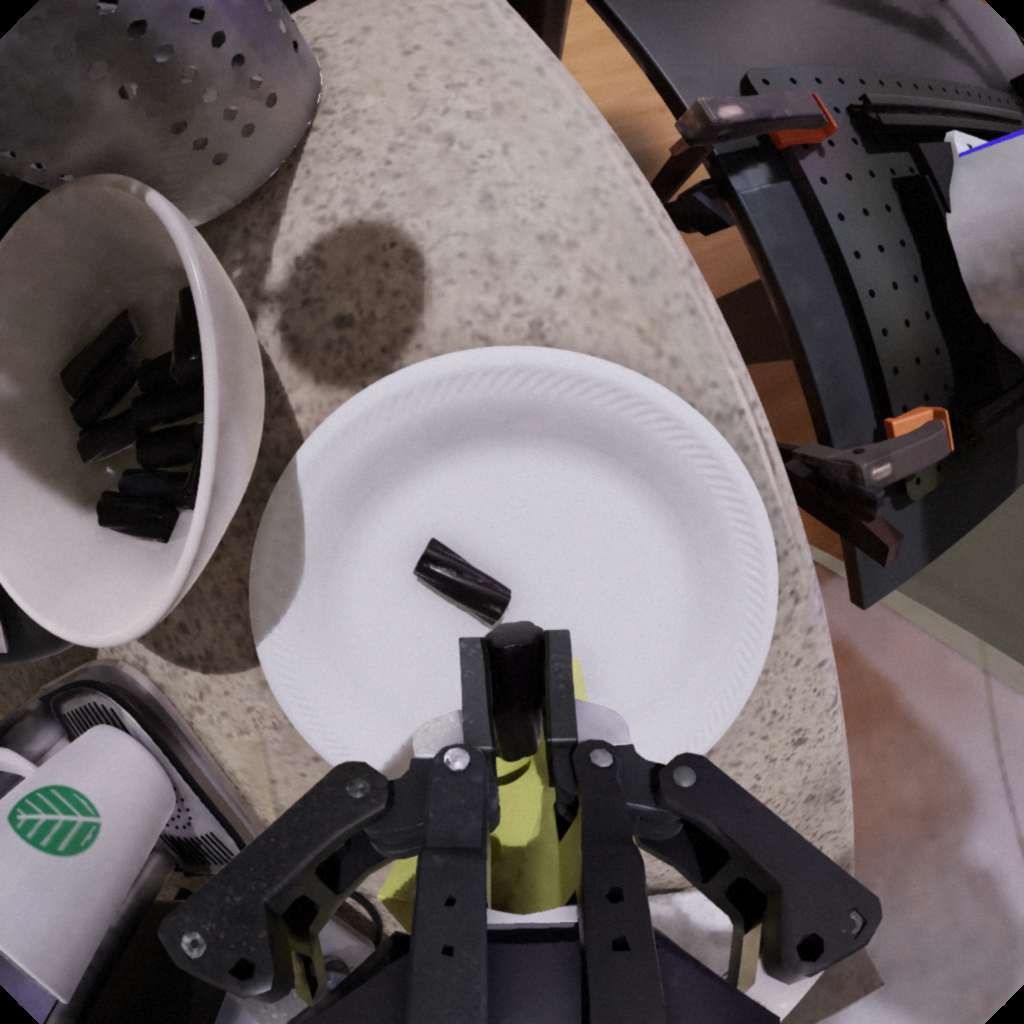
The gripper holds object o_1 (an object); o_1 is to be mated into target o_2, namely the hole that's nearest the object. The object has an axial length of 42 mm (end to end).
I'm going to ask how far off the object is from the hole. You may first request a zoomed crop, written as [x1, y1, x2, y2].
[380, 590, 620, 830]
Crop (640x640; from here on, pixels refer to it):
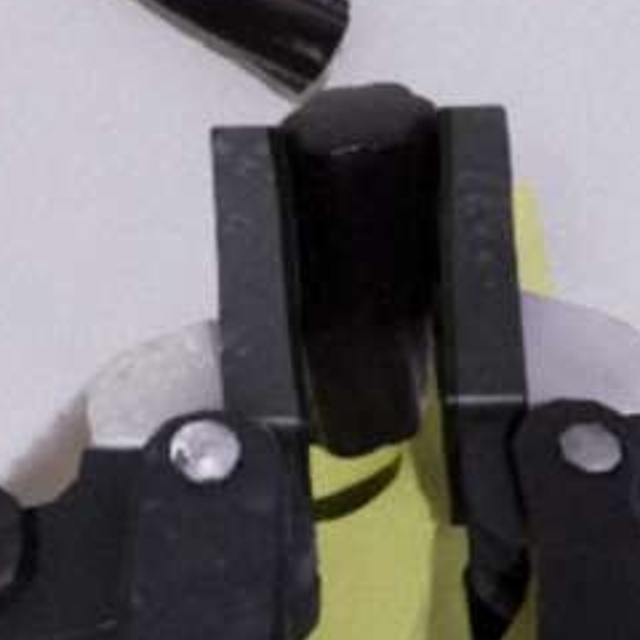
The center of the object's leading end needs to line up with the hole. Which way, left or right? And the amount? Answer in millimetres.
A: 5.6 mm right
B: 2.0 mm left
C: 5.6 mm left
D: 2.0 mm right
C
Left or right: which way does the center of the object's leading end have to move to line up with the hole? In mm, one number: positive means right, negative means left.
-5.6
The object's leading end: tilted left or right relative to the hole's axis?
Left
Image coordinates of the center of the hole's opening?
(326, 468)
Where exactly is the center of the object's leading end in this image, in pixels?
(360, 421)
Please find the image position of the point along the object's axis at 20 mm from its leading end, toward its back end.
(355, 284)
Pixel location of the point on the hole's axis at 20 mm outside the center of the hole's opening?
(280, 343)
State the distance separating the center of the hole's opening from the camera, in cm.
15.8 cm
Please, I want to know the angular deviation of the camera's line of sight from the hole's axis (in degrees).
49
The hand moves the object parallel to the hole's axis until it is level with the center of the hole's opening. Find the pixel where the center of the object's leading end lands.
(372, 455)
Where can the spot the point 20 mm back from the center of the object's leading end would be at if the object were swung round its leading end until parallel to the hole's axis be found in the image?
(316, 289)
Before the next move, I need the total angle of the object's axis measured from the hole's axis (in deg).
12
